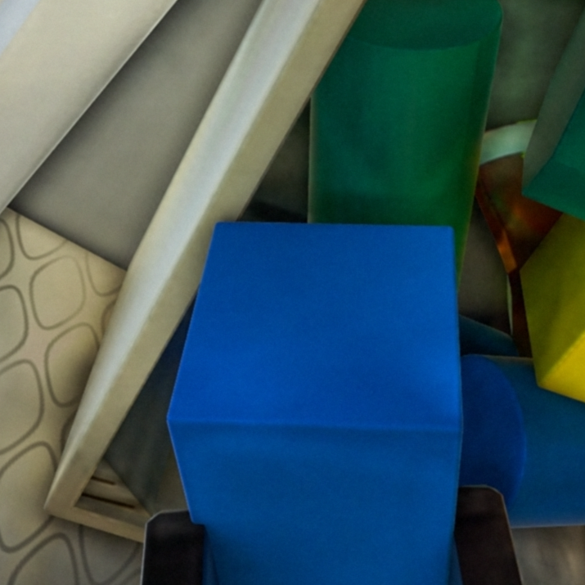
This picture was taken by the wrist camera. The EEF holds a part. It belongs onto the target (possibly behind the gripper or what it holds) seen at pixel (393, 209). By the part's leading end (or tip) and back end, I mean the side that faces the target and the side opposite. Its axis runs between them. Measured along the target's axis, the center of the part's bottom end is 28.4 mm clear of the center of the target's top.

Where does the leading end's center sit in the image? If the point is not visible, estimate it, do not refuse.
(340, 375)
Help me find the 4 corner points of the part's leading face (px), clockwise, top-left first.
(214, 219), (454, 224), (436, 493), (257, 486)
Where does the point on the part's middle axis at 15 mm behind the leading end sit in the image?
(333, 469)
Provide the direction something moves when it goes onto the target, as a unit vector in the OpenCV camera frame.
[0.04, -0.60, 0.80]
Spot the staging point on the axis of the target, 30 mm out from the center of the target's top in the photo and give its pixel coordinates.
(393, 351)
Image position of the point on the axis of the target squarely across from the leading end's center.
(393, 342)
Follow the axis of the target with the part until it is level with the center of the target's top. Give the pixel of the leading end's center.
(349, 241)
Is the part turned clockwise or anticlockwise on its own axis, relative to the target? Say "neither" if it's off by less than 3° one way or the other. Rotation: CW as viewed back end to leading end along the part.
Anticlockwise
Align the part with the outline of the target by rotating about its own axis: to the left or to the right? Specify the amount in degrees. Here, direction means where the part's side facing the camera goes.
3.7° right
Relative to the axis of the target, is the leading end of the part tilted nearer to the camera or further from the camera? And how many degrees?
2.1° nearer
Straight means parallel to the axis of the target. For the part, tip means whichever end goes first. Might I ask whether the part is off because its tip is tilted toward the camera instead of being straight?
Yes
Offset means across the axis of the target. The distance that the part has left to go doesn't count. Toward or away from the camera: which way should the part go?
Toward the camera
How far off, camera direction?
7 mm too far from the camera.
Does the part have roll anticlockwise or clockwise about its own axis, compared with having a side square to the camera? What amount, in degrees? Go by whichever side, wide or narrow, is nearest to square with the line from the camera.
4.6° anticlockwise
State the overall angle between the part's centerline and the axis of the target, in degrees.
2.3
